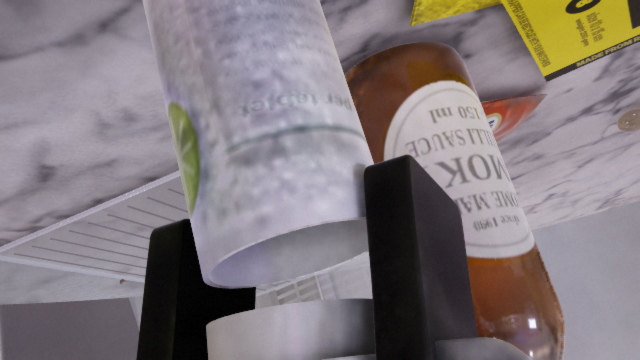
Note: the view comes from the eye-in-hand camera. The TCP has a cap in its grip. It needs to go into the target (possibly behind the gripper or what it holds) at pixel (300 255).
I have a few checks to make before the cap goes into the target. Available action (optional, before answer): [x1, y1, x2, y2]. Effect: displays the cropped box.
[140, 20, 480, 360]
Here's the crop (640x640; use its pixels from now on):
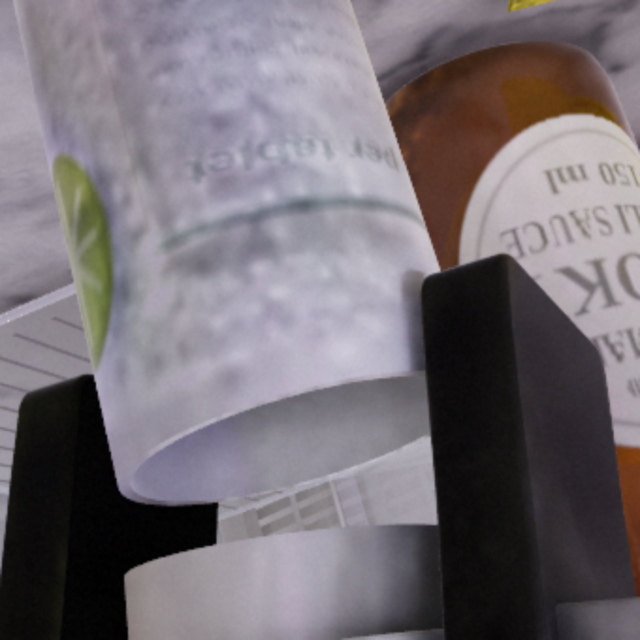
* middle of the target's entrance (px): (301, 443)

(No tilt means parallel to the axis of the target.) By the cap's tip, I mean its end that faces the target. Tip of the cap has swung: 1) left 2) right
2

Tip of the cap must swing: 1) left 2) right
1
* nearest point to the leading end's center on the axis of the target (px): (329, 545)

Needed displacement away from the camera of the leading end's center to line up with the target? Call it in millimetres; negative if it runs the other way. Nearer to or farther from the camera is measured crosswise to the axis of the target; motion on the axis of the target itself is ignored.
-2.2

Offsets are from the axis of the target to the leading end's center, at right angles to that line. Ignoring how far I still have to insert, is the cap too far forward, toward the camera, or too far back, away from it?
It's too far back.

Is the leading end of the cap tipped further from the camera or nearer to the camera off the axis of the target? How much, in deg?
1° nearer
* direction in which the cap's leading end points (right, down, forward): [-0.13, -0.94, 0.32]

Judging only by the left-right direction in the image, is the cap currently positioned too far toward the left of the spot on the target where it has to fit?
Yes

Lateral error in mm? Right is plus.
-2.6 mm
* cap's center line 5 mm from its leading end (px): (305, 622)
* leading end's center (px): (298, 558)
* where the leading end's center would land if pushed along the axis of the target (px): (271, 458)
